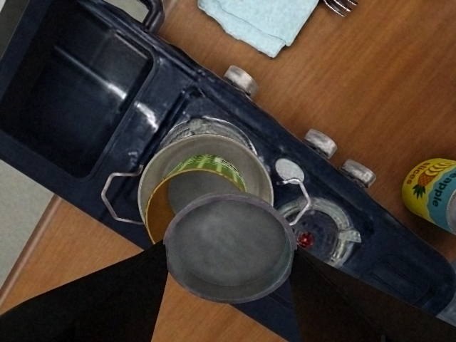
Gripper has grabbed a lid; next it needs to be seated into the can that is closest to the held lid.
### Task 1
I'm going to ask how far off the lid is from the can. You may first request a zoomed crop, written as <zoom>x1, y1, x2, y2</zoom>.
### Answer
<zoom>100, 80, 360, 340</zoom>
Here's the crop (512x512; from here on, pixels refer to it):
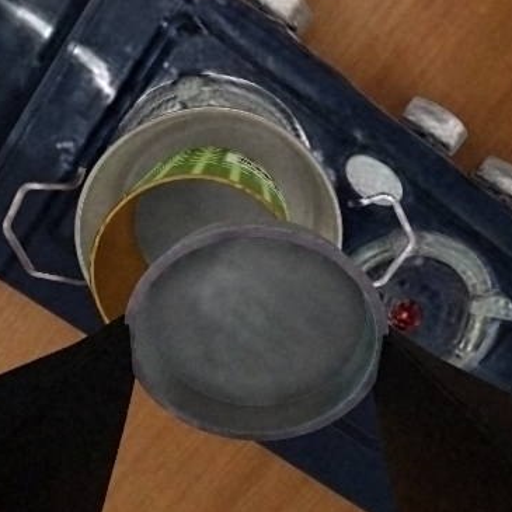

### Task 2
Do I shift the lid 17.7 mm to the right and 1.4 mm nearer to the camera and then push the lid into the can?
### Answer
No. That move goes the wrong way. Tilt the lid's rear end 8.4° nearer to the camera, pivoting on its leading end. Shift the lid 17.7 mm to the left and 1.4 mm nearer to the camera. Then slide it straight in.
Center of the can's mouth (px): [196, 278]
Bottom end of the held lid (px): [255, 316]
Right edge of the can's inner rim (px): [298, 291]
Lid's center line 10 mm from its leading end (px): [254, 343]
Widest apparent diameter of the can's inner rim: 205 px
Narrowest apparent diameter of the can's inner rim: 189 px
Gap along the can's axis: 15.2 mm
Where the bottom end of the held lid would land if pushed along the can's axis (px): [255, 290]
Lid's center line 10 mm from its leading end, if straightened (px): [255, 337]
